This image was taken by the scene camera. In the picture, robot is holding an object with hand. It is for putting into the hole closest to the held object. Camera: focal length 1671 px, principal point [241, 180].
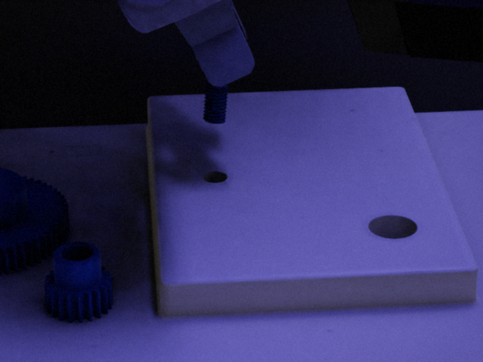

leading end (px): [214, 120]
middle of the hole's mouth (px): [215, 176]
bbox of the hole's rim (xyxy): [202, 171, 227, 182]
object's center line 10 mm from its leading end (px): [216, 94]
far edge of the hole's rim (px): [214, 171]
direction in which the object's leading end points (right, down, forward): [-0.09, 0.94, 0.32]
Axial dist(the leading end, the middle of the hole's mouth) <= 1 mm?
no
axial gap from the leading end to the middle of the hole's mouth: 22.6 mm
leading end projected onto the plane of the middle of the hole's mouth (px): [214, 176]
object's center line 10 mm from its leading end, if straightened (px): [213, 95]
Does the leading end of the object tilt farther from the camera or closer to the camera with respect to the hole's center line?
closer
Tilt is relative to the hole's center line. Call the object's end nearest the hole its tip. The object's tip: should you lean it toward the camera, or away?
away
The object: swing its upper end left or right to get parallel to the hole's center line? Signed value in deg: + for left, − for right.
5
